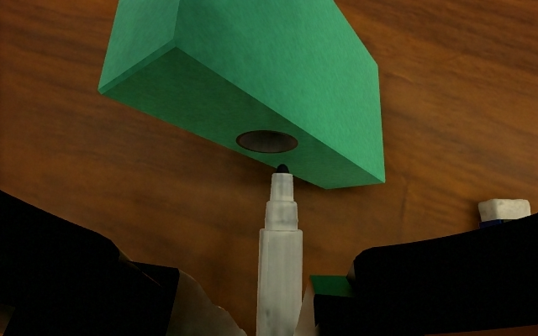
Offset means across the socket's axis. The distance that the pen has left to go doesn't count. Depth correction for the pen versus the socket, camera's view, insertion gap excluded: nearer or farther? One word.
nearer

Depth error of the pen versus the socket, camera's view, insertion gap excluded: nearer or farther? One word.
farther

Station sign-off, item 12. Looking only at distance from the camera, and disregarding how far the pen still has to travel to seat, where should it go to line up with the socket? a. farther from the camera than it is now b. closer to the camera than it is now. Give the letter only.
b

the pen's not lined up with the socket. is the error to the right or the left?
to the right

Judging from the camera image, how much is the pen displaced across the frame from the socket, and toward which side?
3.8 mm toward the right

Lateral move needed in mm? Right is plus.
-3.8 mm

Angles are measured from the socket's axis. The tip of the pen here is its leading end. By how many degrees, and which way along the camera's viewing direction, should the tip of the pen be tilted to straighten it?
8° away from the camera
